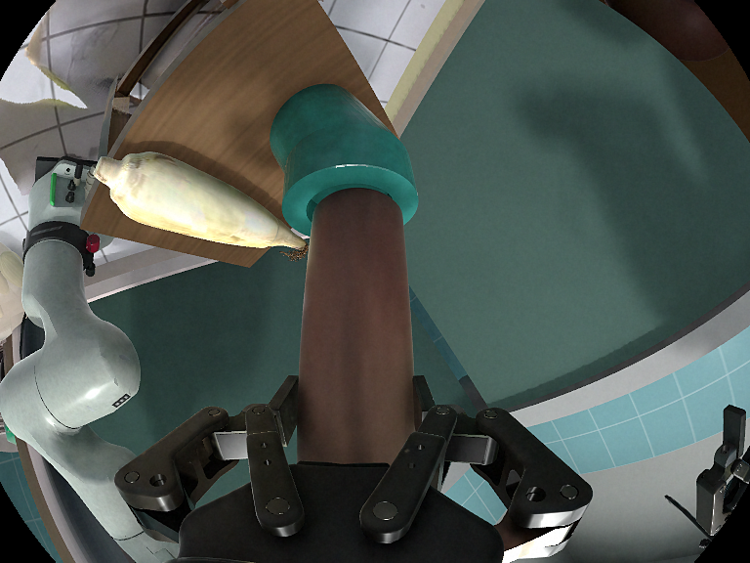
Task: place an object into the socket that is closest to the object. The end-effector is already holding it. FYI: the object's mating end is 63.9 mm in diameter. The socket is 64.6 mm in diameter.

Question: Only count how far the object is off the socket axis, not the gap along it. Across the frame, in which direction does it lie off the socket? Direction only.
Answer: right

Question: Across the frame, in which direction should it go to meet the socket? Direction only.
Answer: left

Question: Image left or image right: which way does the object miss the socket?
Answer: Image right

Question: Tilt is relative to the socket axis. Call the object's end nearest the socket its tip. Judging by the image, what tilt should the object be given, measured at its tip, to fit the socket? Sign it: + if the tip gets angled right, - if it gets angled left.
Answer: -4°

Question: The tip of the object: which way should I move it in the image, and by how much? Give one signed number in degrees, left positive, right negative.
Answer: 4°

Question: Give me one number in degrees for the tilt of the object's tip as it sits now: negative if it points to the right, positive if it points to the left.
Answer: -4°

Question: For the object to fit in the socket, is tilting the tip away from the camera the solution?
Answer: No

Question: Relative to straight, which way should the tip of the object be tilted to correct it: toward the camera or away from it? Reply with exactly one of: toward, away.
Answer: toward
